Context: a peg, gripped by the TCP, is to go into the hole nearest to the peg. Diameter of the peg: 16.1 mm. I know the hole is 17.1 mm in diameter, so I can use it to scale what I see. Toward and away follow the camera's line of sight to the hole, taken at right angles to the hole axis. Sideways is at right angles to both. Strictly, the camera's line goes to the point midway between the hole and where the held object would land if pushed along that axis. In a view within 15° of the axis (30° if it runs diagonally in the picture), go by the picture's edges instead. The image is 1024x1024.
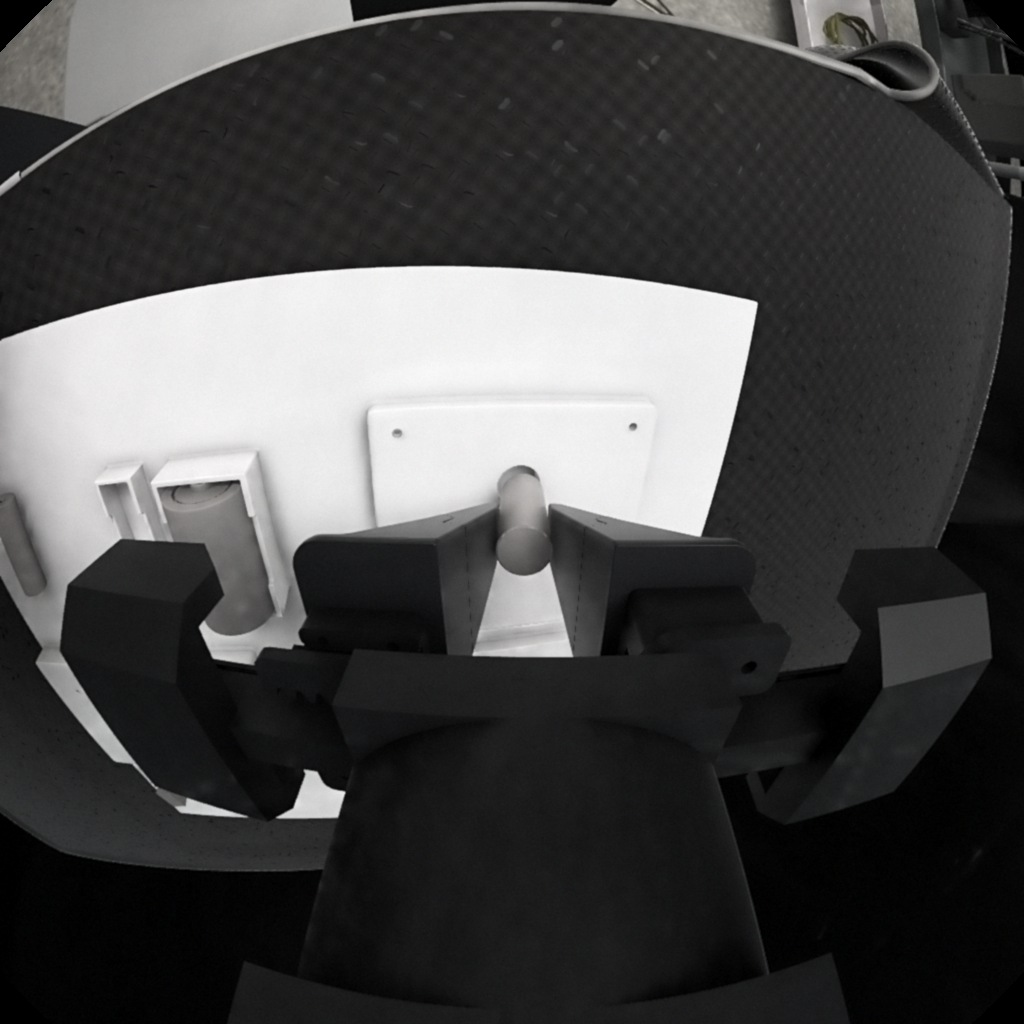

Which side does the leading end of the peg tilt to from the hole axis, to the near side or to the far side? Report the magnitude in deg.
15° to the far side

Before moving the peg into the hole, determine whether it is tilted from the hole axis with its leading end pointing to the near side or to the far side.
Far side
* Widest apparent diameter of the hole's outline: 45 px
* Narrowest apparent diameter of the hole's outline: 38 px
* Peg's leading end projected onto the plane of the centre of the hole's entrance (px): (519, 486)

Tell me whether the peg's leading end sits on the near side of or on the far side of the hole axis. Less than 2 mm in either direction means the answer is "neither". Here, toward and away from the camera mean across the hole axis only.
neither
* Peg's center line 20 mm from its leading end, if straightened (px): (536, 521)

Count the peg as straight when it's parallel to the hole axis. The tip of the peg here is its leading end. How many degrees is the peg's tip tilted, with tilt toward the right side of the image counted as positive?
8°

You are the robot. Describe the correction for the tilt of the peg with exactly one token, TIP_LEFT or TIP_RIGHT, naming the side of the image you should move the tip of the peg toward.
TIP_LEFT
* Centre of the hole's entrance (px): (518, 485)
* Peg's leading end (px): (522, 493)
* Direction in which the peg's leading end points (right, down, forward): [0.01, -0.37, 0.93]
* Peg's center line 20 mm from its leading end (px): (523, 513)
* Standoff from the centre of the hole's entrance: 5.4 mm
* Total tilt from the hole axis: 17°
